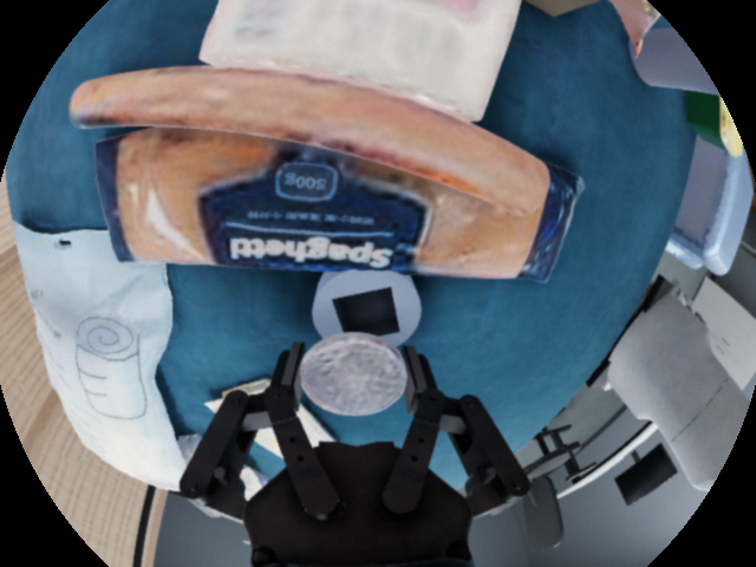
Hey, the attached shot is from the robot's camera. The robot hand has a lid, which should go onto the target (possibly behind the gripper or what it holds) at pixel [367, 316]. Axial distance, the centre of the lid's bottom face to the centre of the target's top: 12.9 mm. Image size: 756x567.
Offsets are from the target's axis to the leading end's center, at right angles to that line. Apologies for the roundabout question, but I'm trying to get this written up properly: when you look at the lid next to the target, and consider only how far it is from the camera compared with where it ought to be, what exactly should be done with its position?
Move it closer to the camera
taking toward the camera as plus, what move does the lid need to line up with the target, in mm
+32.7 mm
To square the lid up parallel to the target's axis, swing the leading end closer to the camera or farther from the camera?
closer
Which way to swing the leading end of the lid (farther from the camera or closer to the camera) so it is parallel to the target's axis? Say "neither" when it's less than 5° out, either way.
closer
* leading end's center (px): (353, 375)
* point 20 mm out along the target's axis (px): (369, 342)
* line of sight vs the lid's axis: 43°
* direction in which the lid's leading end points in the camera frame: [-0.08, -0.39, 0.92]
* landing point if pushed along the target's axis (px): (352, 359)
